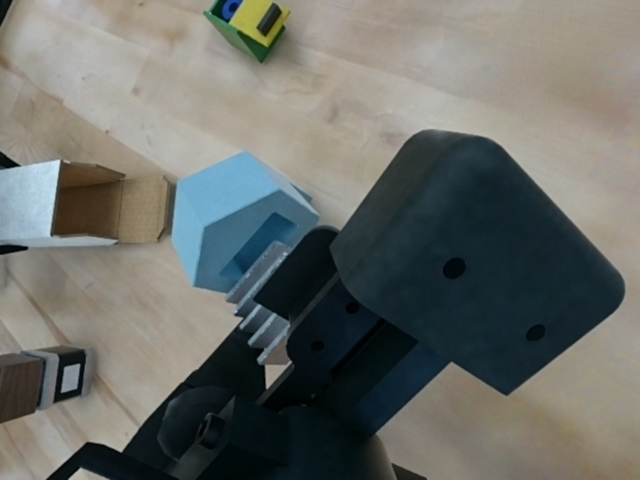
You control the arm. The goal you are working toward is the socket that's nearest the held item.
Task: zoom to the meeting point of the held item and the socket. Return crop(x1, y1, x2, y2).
crop(170, 170, 370, 370)
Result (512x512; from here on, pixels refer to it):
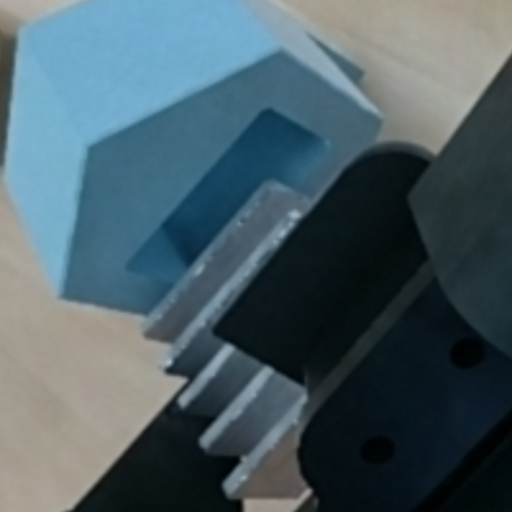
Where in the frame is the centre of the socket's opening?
(232,205)
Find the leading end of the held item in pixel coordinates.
(236,267)
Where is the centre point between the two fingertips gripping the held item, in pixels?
(268,305)
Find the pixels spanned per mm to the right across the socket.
5.1
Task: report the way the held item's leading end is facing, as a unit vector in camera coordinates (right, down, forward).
[-0.54, -0.59, 0.59]
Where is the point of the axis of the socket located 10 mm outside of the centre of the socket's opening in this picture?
(254,238)
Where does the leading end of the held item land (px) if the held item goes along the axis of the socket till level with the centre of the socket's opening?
(229,256)
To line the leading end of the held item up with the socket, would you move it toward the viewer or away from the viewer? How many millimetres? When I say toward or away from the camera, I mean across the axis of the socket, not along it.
Toward, 14.0 mm
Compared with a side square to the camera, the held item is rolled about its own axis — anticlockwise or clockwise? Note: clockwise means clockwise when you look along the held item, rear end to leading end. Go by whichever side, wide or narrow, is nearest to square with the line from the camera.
Anticlockwise
